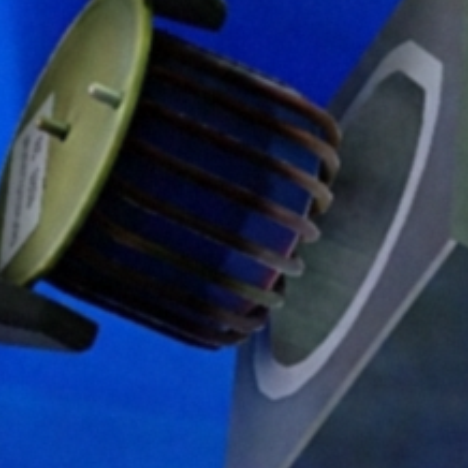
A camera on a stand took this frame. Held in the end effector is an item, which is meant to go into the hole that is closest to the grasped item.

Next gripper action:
Swing the item's back end 3 degrees further from the camera, pivoting on its leading end. Shift the item 4.1 mm toward the top of the picture and 12.8 mm nearer to the camera. Then push it straight in.
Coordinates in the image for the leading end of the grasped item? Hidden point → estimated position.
(283, 228)
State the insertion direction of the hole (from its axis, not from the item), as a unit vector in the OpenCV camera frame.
[0.90, 0.38, 0.19]
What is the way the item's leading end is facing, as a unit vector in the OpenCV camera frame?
[0.89, 0.38, 0.25]
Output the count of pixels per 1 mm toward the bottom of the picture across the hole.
9.6
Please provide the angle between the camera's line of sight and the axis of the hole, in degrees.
74
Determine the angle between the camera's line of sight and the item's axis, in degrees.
71
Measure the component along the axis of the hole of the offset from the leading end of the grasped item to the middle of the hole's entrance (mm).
2.1
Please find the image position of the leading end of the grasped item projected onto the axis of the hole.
(328, 205)
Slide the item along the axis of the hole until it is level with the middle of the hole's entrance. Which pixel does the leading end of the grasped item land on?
(300, 235)
